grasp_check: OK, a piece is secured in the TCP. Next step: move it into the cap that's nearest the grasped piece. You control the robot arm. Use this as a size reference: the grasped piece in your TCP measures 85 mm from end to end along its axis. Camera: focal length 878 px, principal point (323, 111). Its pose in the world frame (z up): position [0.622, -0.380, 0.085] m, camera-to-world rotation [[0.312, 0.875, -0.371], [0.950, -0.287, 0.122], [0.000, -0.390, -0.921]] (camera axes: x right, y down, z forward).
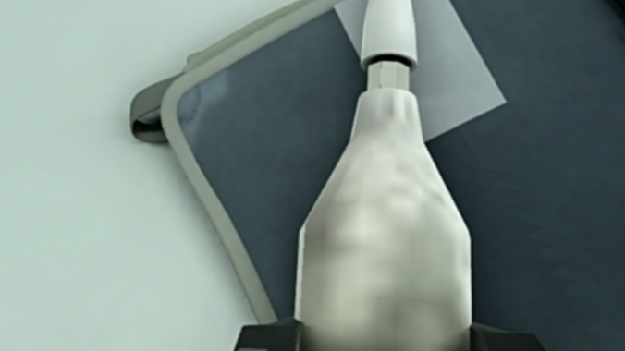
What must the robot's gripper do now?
It's lined up and straight, so guide it straight in.
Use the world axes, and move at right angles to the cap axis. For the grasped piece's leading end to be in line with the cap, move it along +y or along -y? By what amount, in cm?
+y, 0.01 cm
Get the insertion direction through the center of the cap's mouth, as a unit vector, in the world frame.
[-0.94, 0.35, 0.00]
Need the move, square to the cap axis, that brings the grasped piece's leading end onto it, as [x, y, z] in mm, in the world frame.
[0.0, 0.1, -0.1]
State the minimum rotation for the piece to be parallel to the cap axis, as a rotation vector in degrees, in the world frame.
[0, -1, 0]
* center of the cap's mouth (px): (388, 65)
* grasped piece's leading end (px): (388, 70)
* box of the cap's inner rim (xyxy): [364, 54, 412, 75]
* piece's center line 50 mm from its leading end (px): (384, 247)
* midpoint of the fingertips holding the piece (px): (379, 323)
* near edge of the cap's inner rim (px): (388, 54)
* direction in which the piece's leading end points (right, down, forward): [0.05, -0.93, 0.38]
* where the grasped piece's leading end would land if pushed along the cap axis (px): (388, 65)
